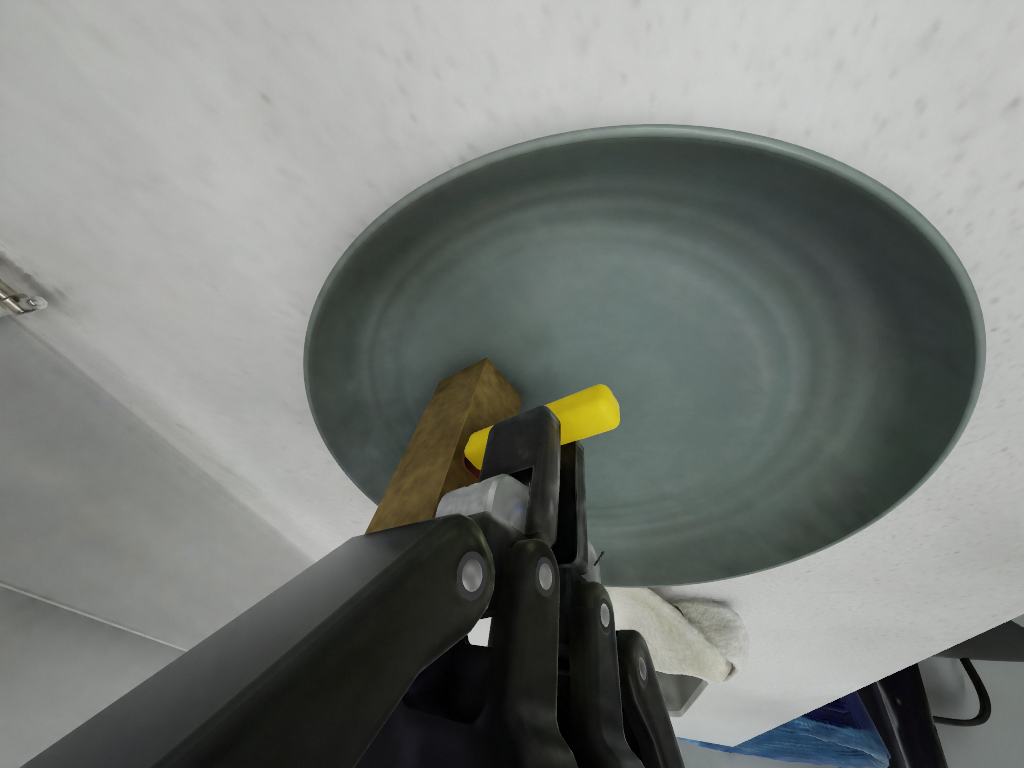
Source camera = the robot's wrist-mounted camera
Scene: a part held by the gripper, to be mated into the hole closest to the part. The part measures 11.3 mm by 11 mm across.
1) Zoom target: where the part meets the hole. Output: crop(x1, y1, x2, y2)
crop(410, 390, 510, 490)
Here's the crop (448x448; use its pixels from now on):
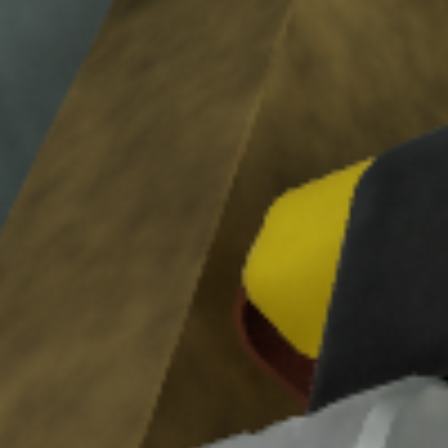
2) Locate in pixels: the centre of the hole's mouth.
(298, 314)
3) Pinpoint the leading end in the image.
(284, 282)
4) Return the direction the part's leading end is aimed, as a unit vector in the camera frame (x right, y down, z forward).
[-0.80, 0.36, 0.48]
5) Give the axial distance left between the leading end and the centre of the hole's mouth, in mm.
2.8
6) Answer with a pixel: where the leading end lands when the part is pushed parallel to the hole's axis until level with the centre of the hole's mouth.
(258, 291)
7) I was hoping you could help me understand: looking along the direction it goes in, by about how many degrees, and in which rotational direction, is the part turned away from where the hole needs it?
5° clockwise
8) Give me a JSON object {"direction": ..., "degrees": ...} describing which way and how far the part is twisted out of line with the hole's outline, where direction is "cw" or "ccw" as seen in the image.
{"direction": "cw", "degrees": 5}
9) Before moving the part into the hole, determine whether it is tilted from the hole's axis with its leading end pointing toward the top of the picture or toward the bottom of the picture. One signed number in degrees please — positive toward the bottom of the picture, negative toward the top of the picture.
0
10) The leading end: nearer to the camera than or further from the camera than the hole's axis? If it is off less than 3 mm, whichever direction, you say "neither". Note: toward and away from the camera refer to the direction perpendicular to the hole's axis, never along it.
Nearer
